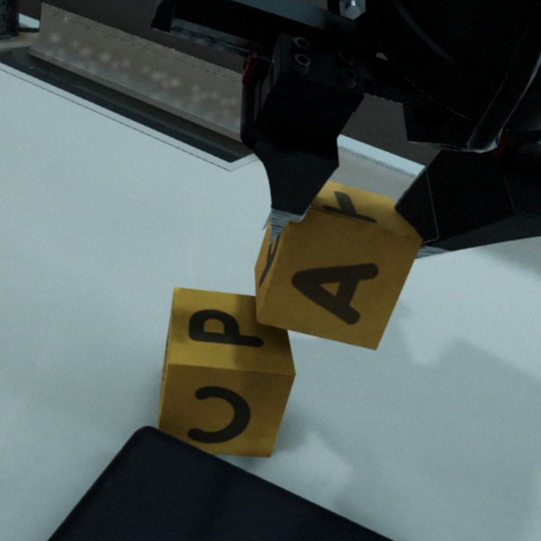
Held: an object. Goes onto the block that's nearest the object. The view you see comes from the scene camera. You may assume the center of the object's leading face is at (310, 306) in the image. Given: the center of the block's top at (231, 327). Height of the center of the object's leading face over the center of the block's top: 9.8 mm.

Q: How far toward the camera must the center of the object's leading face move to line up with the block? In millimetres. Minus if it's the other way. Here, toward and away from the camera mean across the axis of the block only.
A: 15.2

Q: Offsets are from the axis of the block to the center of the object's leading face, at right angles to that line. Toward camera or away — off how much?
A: 15.2 mm away from the camera.

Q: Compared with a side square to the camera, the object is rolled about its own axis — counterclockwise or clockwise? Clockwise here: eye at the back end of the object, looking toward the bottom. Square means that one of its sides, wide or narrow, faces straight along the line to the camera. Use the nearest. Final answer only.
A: counterclockwise

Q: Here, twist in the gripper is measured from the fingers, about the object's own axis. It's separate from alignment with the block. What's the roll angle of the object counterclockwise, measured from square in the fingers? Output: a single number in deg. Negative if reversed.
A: -6

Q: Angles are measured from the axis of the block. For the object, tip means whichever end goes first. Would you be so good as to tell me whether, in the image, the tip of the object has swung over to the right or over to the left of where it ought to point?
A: It has swung 4° over to the left.

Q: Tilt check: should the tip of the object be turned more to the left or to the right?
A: right

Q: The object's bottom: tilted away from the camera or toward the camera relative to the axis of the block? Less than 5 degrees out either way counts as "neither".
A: toward

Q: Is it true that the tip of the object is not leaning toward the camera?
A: No

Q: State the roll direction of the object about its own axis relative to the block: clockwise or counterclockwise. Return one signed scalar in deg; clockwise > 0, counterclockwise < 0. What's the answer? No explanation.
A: 5

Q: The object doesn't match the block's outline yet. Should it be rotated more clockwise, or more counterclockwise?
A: It should be rotated more counterclockwise.

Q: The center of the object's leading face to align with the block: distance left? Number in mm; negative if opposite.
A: 30.4
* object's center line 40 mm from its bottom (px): (340, 222)
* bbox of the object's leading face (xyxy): [254, 268, 376, 351]
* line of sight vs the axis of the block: 52 degrees
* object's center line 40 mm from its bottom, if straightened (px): (334, 225)
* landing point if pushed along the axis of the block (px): (305, 324)
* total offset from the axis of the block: 33.9 mm
